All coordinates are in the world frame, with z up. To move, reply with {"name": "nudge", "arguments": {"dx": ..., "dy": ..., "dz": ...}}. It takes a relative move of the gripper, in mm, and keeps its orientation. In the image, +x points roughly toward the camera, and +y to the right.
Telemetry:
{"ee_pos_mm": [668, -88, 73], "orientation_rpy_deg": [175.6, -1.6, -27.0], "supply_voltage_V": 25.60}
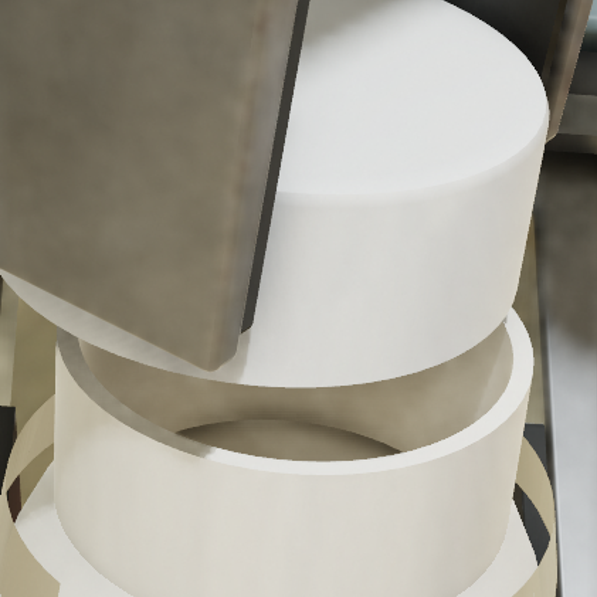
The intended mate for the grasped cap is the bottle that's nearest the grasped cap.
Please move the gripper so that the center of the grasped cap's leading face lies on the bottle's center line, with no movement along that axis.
{"name": "nudge", "arguments": {"dx": 7, "dy": 5, "dz": 0}}
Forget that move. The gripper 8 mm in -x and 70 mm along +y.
{"name": "nudge", "arguments": {"dx": -8, "dy": 70, "dz": 0}}
